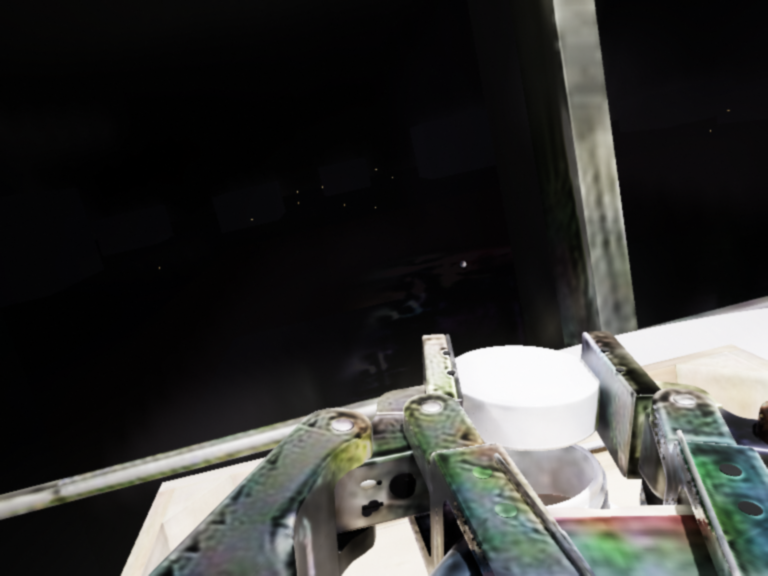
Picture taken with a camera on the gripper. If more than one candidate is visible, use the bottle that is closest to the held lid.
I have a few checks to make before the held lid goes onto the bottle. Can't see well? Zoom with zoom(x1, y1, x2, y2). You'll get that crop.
zoom(420, 310, 670, 560)
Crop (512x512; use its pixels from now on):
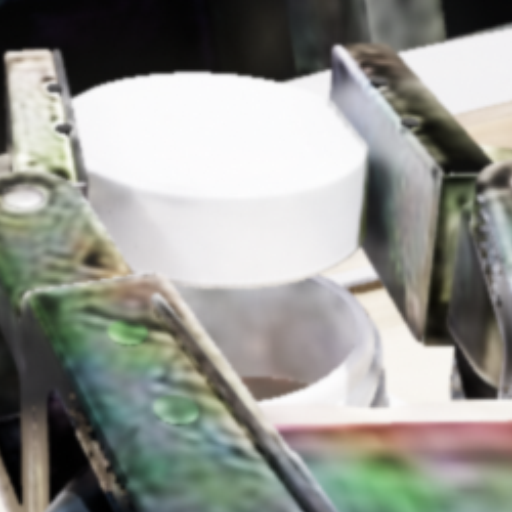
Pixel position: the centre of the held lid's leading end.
(204, 210)
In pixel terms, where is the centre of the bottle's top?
(229, 328)
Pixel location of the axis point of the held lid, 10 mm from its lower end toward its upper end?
(206, 138)
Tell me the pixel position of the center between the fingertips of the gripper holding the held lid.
(190, 112)
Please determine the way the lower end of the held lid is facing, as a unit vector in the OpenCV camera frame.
[0.04, 0.97, 0.26]
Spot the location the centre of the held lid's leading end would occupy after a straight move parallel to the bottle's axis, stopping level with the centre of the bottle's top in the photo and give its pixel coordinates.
(221, 314)
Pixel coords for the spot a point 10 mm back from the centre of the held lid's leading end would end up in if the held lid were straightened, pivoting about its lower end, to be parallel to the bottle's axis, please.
(193, 139)
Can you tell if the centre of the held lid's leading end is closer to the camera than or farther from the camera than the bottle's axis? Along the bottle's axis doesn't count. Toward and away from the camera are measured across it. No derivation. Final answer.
Farther
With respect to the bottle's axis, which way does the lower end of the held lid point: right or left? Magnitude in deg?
9° left
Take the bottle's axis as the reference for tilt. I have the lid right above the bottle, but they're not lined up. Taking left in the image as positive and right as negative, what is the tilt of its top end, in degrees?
-9°
